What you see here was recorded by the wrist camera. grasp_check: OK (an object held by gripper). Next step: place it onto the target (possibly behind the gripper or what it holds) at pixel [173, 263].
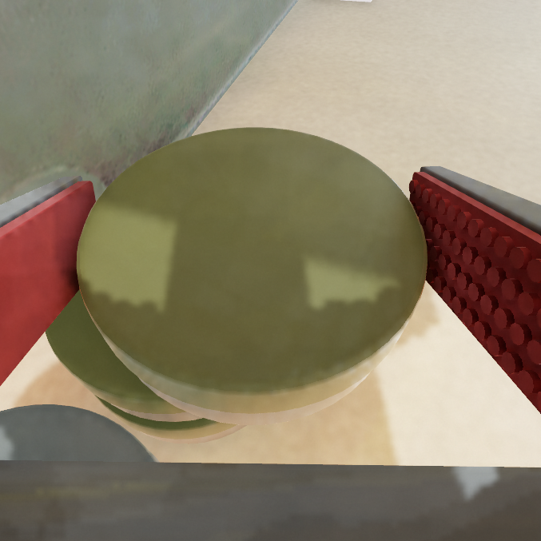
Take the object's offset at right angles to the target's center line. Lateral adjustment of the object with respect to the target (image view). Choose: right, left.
Left
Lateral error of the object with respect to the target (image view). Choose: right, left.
Right
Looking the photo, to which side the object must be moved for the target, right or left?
Left
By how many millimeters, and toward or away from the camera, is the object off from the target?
12.7 mm toward the camera.
